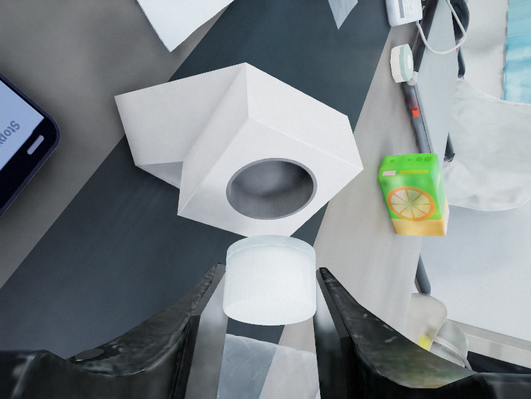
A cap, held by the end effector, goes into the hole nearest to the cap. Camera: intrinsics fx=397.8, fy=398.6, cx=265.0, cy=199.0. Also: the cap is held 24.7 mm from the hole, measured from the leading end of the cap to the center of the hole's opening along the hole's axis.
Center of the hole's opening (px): x=271, y=191
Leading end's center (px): x=270, y=255
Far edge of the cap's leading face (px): x=273, y=272
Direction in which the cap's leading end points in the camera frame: [0.03, -0.85, 0.53]
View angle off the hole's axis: 48°
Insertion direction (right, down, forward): [-0.06, -0.76, 0.65]
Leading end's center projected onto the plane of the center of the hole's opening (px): x=266, y=202
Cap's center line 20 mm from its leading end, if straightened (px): x=275, y=307
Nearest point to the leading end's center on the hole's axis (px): x=276, y=244
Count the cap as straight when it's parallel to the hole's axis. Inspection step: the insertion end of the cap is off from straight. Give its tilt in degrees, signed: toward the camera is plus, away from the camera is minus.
8°
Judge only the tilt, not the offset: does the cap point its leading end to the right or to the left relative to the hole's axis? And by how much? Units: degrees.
Right, 5°
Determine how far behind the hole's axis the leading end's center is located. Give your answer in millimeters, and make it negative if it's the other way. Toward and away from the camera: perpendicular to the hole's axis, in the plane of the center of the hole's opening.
7
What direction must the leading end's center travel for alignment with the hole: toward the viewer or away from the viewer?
Toward
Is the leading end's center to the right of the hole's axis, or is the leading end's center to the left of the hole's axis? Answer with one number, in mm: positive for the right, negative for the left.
-2
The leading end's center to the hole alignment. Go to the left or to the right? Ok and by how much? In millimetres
Right, 2 mm
